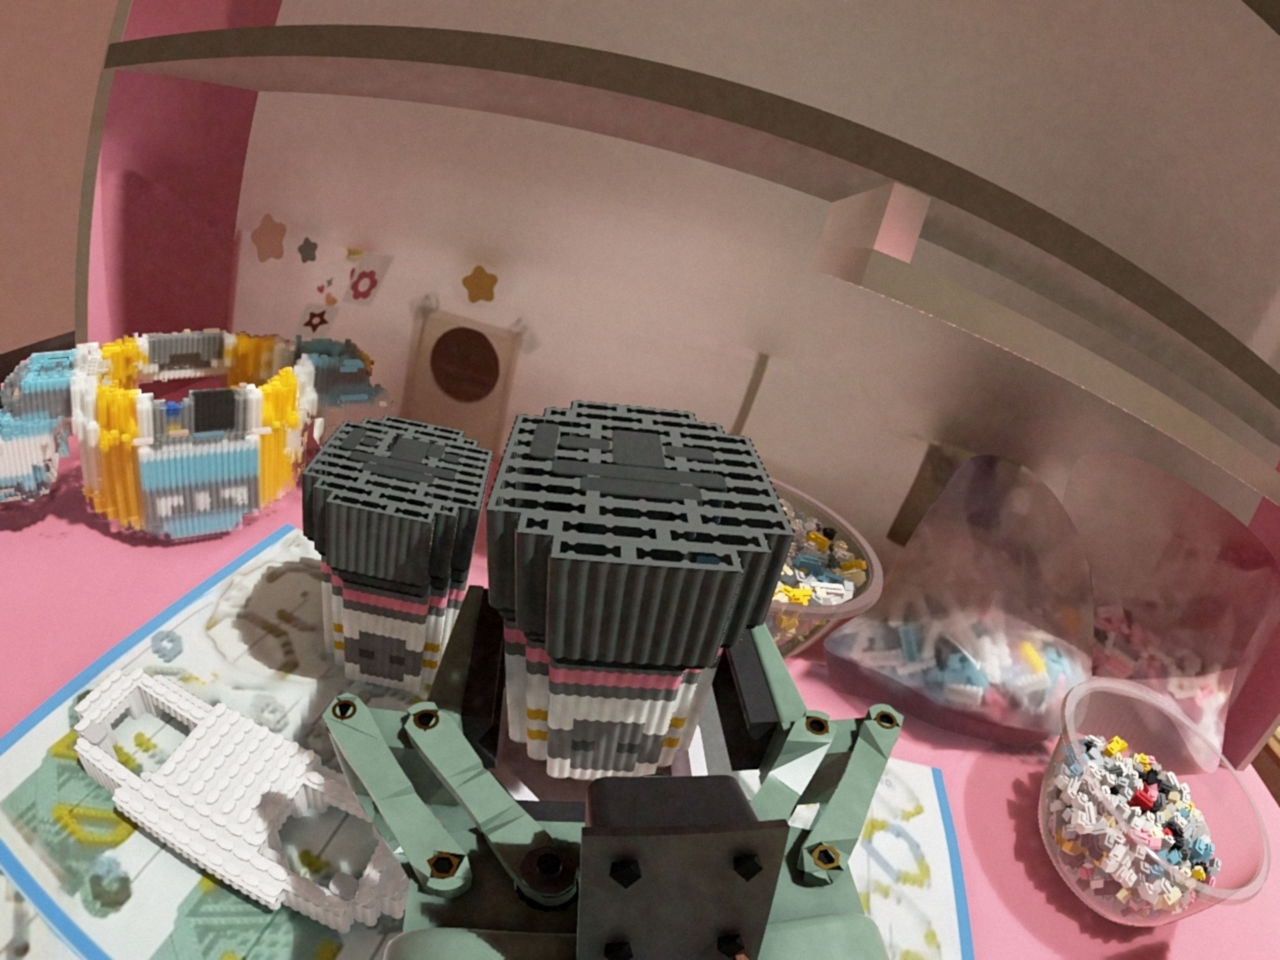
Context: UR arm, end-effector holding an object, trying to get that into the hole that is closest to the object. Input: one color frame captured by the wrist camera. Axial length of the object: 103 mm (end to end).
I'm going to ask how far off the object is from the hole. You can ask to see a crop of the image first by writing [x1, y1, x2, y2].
[400, 340, 980, 920]
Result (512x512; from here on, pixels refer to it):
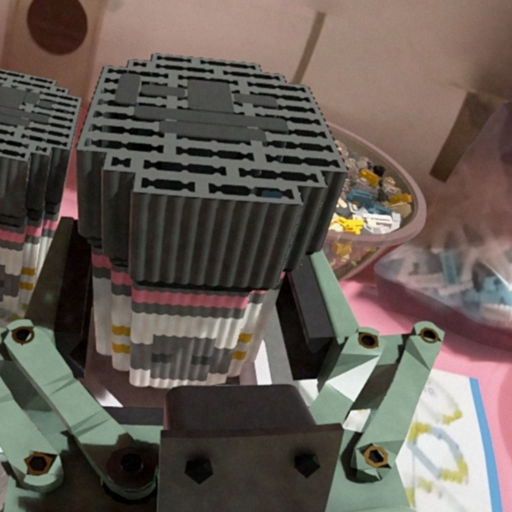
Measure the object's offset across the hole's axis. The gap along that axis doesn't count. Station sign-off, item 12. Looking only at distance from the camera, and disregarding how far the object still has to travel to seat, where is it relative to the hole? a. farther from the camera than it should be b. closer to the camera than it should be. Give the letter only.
a
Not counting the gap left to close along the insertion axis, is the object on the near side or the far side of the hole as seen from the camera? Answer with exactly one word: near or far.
far
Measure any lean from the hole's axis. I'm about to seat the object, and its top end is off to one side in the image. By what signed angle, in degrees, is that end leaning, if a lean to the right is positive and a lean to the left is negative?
-8°
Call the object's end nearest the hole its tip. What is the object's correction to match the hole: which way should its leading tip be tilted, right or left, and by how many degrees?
Left, 8 degrees
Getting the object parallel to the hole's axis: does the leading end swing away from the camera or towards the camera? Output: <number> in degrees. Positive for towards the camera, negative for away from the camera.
5
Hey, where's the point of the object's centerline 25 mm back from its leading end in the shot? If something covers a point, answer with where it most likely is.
[182, 292]
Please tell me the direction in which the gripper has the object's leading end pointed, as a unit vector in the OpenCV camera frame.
[-0.13, 0.88, 0.47]
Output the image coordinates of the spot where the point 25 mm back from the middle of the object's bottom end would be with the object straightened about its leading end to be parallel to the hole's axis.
[192, 291]
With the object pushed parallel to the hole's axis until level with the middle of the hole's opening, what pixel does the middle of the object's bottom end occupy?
[172, 346]
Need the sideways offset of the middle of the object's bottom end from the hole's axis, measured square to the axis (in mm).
6.1
